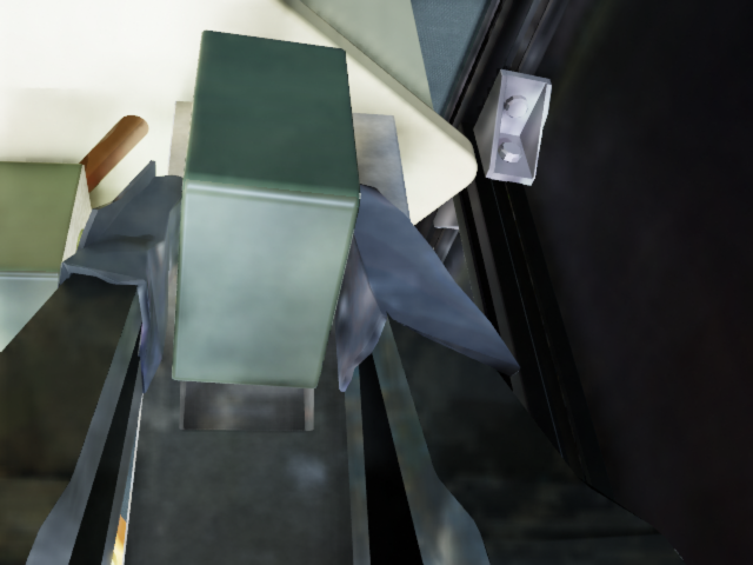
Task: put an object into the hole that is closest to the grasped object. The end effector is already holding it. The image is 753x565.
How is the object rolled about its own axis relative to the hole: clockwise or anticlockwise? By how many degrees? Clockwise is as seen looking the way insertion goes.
1° clockwise

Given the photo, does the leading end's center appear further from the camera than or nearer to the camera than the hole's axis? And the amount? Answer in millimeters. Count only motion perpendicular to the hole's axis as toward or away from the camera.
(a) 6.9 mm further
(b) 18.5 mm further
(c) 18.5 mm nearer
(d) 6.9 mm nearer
d

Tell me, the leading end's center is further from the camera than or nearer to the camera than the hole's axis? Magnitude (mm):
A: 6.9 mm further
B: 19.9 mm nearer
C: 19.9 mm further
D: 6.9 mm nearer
D

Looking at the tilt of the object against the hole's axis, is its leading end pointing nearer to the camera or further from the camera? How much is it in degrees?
4° nearer

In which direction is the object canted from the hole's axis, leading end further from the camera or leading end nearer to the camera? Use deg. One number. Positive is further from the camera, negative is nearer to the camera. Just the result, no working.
-4

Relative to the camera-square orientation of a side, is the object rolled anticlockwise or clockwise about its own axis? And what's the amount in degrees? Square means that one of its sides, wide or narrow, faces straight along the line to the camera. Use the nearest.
4° anticlockwise
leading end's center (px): (248, 299)
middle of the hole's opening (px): (248, 339)
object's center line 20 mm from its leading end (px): (260, 203)
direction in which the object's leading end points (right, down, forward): [-0.19, 0.72, 0.67]
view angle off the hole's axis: 39°
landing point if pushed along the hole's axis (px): (244, 370)
